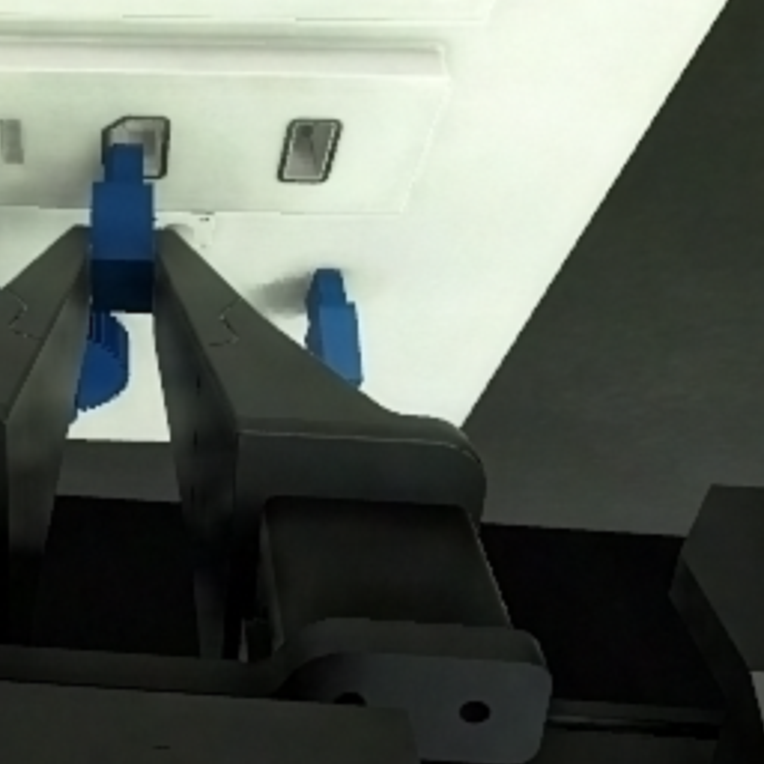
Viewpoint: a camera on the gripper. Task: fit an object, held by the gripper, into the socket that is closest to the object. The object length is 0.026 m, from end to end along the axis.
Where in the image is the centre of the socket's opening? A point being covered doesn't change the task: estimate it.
(135,148)

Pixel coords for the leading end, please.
(124,166)

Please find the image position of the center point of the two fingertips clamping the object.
(128,242)

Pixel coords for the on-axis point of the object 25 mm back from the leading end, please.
(122,281)

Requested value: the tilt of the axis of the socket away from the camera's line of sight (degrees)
55°

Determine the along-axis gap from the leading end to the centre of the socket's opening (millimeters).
3 mm

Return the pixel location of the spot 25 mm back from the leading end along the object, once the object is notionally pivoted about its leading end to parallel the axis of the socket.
(124,280)

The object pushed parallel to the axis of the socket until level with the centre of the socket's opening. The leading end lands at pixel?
(124,152)

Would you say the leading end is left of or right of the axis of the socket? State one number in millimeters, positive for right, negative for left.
-2

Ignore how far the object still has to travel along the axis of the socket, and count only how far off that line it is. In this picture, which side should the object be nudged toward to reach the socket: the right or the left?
It should be nudged toward the right.

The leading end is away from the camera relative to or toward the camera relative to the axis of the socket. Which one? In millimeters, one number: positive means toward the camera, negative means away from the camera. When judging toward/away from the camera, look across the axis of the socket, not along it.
-1
